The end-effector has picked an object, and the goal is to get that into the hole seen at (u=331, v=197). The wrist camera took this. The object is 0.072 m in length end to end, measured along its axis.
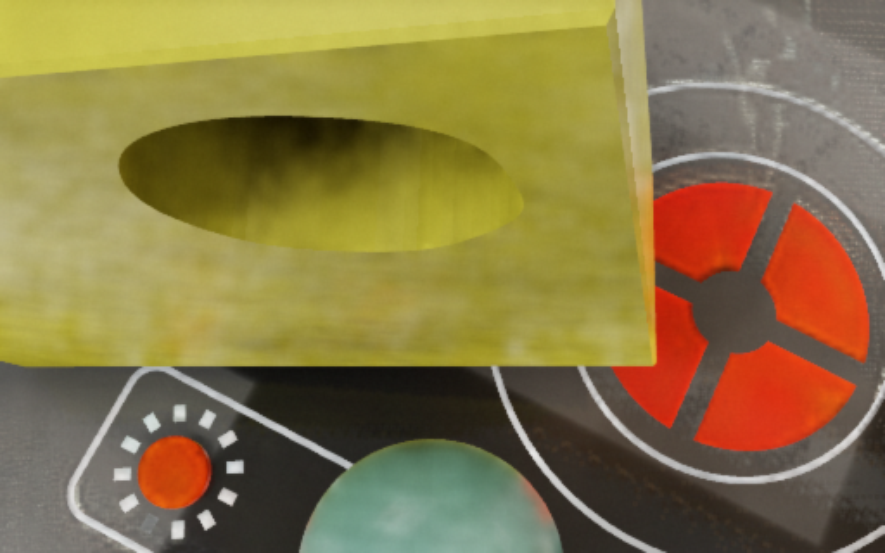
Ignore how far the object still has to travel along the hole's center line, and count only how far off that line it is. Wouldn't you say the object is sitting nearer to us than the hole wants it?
No

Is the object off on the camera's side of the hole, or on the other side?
the other side

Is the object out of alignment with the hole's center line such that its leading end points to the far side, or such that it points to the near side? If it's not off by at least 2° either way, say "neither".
neither

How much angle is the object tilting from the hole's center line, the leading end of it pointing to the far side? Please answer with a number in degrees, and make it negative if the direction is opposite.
-1

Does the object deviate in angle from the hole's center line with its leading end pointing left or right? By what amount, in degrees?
0°
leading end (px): (436, 439)
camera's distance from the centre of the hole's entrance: 7.0 cm
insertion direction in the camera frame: [0.04, -0.97, 0.25]
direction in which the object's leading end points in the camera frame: [0.03, -0.97, 0.23]
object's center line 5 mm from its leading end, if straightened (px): (434, 496)
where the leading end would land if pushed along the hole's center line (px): (442, 266)
